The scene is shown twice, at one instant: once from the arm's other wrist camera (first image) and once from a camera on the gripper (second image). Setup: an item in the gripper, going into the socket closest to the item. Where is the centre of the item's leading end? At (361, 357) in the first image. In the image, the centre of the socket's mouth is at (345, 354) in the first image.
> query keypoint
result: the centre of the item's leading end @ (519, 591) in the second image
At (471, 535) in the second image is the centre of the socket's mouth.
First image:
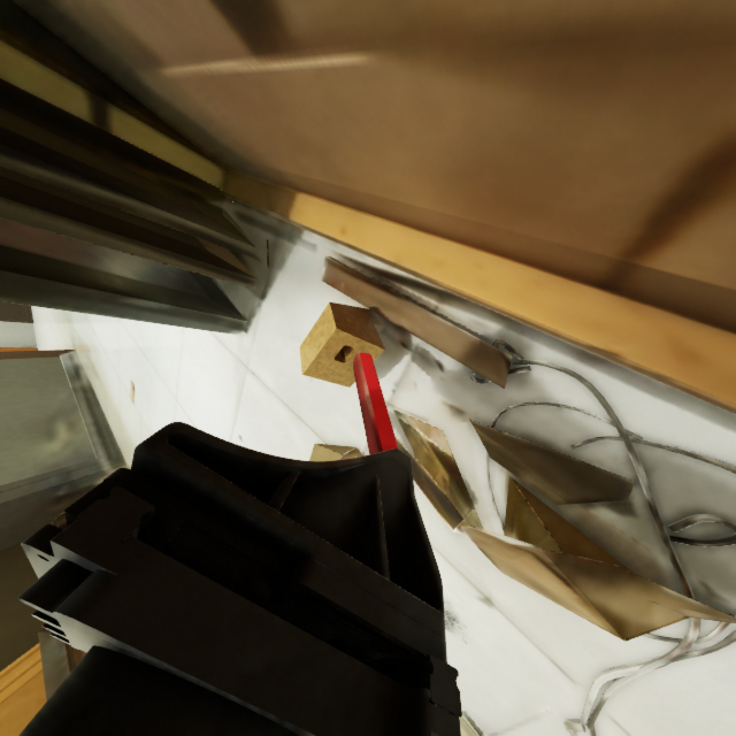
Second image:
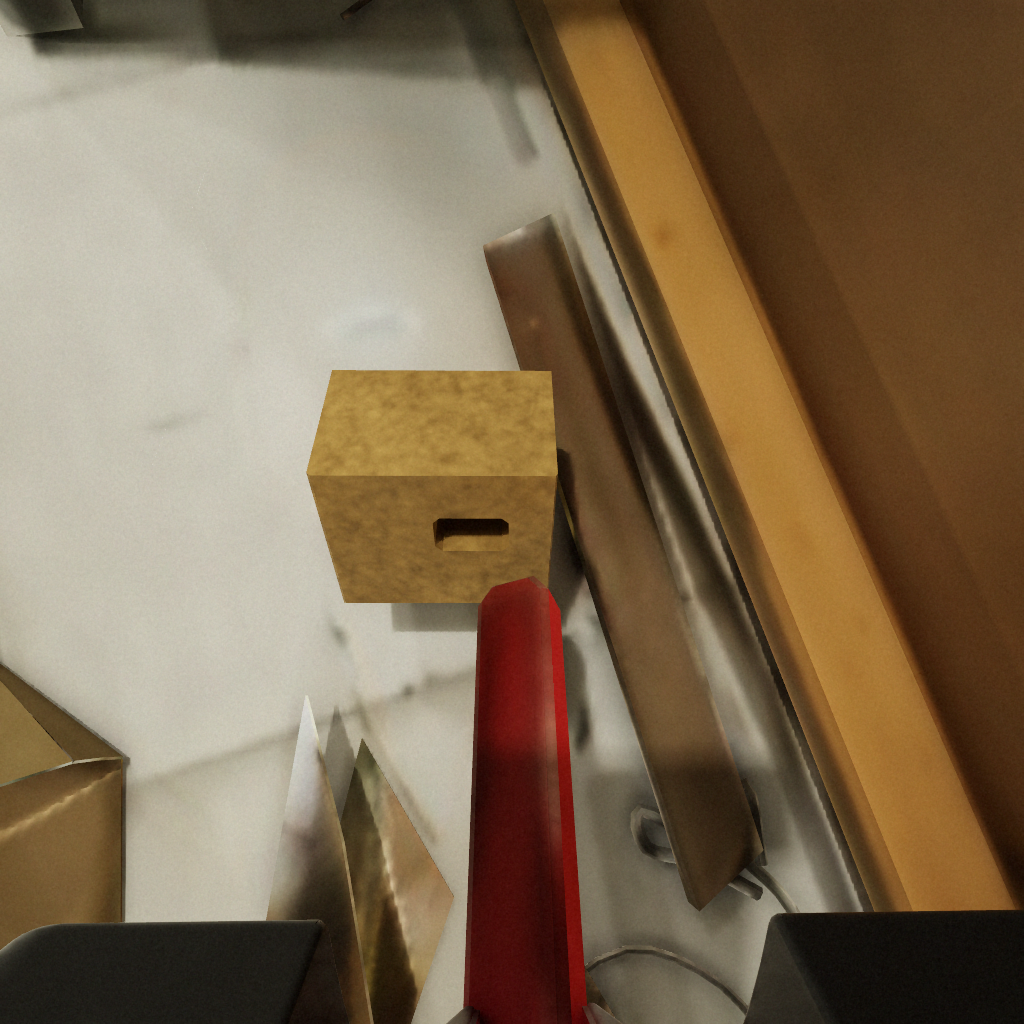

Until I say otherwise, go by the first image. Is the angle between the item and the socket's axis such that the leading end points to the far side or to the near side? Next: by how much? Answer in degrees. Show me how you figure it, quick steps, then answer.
If it were straight, the item would be seen about 46° from end-on
It's seen about 43° from end-on
Its rear end leans 46 - 43 = 3° to the near side, so its leading end points to the far side
=> 3° to the far side
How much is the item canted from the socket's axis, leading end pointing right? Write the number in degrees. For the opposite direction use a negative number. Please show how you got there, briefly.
Leading end at (361, 357)
50 mm back along its center line: (370, 398)
If it were straight, that would be at (375, 399)
The difference has a component of 4.3 px left
At about 1.24 px/mm, that's 4.3 / 1.24 = 3.5 mm
Its rear end leans asin(3.5 / 50) = 4° that way, so its leading end points right
=> 4
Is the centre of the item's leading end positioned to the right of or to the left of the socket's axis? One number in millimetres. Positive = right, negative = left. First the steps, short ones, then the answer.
Leading end at (361, 357), socket at (345, 354)
Gap along the axis ≈ 16.1 mm
Pushed straight in, it lands at (357, 346)
Its miss has a component of 14.1 px right
Scale that way ≈ 0.99 px/mm
Offset = 14.1 / 0.99 = 14.2 mm
=> 14.2
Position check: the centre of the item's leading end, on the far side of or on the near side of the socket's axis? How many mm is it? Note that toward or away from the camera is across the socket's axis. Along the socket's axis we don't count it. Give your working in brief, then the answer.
The first image: leading end at (361, 357), socket at (345, 354)
The second image: leading end at (519, 591), socket at (471, 535)
Let g be the gap along the axis, d the offset away from the first image's camera, and s the offset to the right in the first image
s ≈ 14.2 mm
In the first image it looks 7.0 mm out along the axis: 0.7 g + 0.72 d - 0.03 s = 7.0
In the second image it looks 14.3 mm across the axis (right is positive): -0.63 d + 0.78 s = 14.3
Solving: g = 15.9 mm, d = -5.1 mm
=> 5.1 mm to the near side
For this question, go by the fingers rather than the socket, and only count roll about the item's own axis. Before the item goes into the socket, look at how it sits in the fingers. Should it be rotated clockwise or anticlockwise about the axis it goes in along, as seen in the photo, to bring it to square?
It should be rotated clockwise.
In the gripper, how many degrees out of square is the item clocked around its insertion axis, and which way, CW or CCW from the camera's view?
21° CCW
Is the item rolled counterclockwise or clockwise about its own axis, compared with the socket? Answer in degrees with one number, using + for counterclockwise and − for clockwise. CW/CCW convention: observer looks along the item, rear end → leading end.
22
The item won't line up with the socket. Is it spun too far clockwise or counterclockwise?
It's spun 22° too far counterclockwise.
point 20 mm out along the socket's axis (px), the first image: (348, 368)
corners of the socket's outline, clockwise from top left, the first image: (344, 344), (357, 349), (345, 363), (333, 359)
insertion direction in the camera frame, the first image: [-0.25, -0.71, 0.65]
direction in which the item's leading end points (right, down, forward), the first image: [-0.17, -0.69, 0.70]
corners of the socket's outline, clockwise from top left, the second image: (431, 518), (508, 518), (508, 551), (435, 550)
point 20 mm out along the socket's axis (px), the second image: (468, 591)
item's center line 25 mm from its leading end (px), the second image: (519, 665)
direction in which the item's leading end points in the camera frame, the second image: [0.00, -0.69, 0.72]
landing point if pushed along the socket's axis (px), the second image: (518, 547)
